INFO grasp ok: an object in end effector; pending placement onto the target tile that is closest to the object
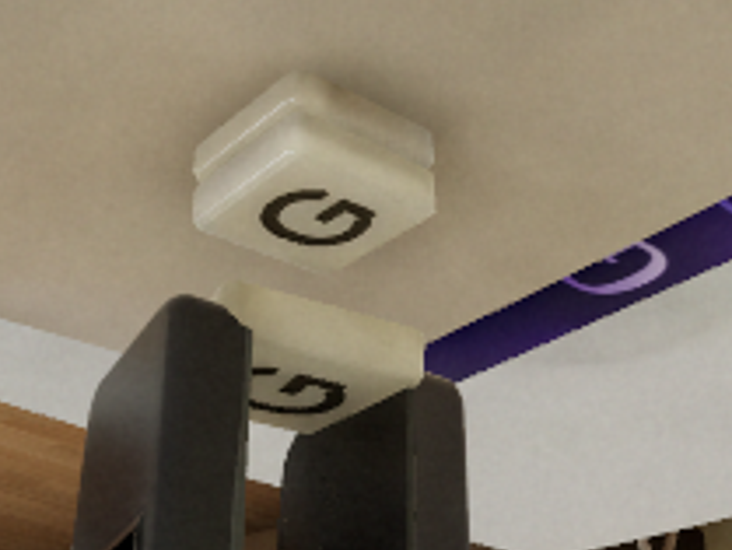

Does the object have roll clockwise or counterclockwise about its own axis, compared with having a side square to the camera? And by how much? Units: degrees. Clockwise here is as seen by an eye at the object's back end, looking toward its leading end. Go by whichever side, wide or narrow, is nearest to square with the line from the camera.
20° clockwise
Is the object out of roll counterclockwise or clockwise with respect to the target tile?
Counterclockwise
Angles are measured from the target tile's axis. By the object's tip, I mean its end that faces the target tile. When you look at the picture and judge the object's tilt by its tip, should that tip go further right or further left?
The tip should go further left.
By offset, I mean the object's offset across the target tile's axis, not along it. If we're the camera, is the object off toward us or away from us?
toward us
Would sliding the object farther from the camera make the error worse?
No
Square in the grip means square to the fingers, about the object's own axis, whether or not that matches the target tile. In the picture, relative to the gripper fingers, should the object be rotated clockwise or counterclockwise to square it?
It should be rotated clockwise.
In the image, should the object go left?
No
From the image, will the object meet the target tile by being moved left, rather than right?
No
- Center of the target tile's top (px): (313, 221)
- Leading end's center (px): (290, 343)
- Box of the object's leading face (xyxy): [162, 275, 431, 398]
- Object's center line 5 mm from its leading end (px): (285, 393)
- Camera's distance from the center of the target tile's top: 11.6 cm
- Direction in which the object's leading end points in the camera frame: [0.11, -0.89, 0.43]
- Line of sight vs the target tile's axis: 59°
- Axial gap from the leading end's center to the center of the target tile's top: 17.0 mm
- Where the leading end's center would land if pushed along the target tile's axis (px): (291, 188)
